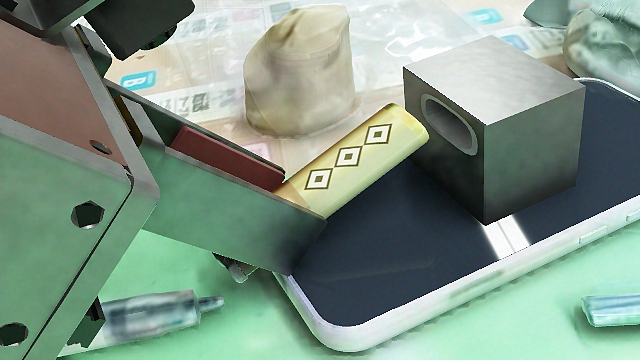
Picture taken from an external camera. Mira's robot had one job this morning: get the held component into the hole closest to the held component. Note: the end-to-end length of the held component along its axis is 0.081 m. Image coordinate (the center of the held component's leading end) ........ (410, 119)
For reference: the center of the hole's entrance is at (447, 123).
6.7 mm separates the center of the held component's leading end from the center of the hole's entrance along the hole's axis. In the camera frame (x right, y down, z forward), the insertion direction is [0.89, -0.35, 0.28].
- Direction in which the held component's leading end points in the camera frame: [0.80, -0.60, 0.08]
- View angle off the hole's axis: 62°
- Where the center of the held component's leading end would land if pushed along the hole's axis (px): (427, 112)
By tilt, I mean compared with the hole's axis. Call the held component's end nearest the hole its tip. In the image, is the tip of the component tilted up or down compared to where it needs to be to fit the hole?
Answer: up
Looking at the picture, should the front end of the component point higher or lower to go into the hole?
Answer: lower
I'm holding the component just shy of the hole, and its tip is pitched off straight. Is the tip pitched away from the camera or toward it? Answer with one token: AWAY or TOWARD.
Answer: TOWARD
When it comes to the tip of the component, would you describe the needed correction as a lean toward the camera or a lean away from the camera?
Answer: Away
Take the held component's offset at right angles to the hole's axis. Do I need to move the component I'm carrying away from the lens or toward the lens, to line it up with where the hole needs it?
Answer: I need to move it toward the lens.
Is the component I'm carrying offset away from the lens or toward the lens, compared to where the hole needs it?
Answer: It's offset away from the lens.
